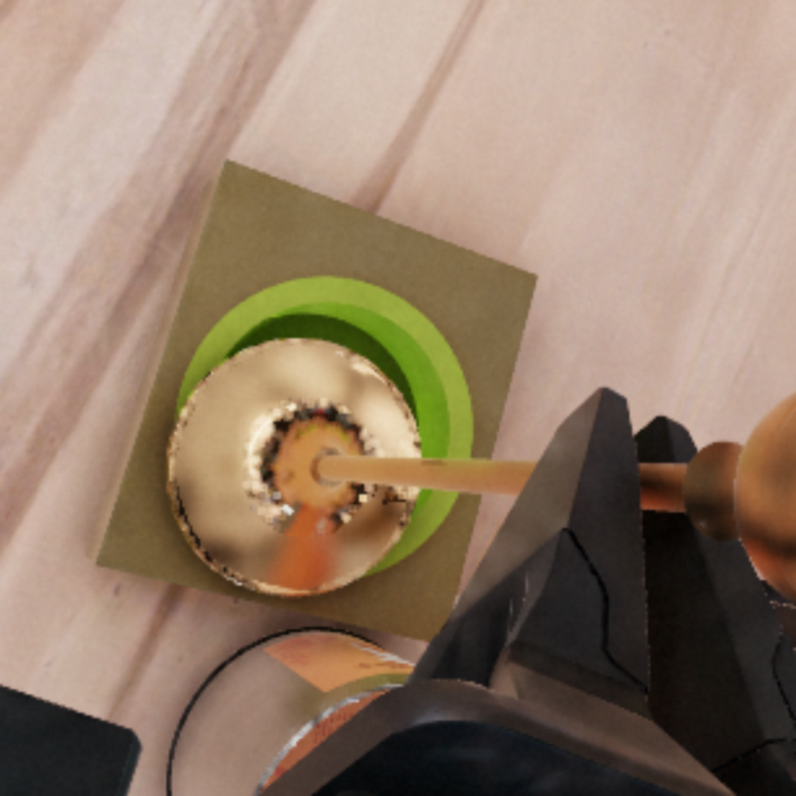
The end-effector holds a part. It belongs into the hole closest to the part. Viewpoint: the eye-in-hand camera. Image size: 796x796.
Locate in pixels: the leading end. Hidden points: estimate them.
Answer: [297, 465]

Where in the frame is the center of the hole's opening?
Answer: [331, 427]

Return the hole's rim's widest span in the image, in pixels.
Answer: 254

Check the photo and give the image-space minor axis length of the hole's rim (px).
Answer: 245

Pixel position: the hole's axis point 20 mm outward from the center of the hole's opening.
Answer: [352, 425]

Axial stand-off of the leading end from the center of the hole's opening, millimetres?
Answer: Unclear at this size: about 0 to 9 mm. A closer look would help.

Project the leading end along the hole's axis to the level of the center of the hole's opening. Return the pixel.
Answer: [295, 465]

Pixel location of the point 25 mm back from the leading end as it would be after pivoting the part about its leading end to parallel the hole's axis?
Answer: [321, 466]

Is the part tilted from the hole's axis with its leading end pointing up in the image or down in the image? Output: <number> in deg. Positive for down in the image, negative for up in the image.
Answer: -1

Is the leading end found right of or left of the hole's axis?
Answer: Left

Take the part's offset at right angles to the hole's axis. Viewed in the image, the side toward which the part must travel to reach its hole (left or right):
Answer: Right

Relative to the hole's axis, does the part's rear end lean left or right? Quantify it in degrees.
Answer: 0 degrees

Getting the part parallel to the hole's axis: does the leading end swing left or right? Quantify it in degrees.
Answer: 0 degrees

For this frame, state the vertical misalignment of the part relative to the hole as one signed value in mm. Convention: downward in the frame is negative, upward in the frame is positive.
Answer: -10.2 mm

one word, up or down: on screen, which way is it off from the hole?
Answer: down
